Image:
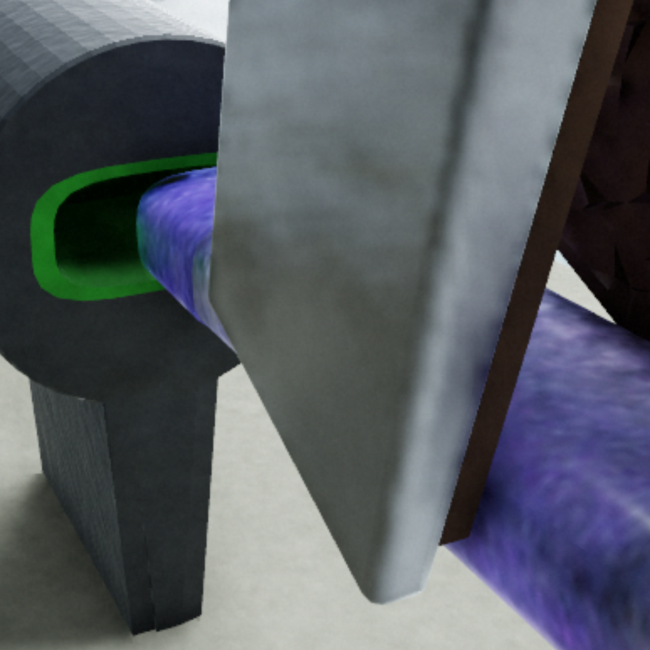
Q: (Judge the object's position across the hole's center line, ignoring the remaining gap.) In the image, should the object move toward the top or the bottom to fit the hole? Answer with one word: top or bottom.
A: bottom

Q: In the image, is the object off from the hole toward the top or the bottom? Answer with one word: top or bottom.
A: top

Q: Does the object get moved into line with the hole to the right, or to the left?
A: left

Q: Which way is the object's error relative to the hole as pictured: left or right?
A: Right

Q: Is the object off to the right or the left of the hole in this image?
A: The right

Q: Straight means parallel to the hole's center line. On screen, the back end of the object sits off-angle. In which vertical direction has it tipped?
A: Up

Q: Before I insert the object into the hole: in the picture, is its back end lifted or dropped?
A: Lifted

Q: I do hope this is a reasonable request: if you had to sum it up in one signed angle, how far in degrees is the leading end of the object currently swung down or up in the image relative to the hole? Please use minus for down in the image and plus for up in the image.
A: -4°
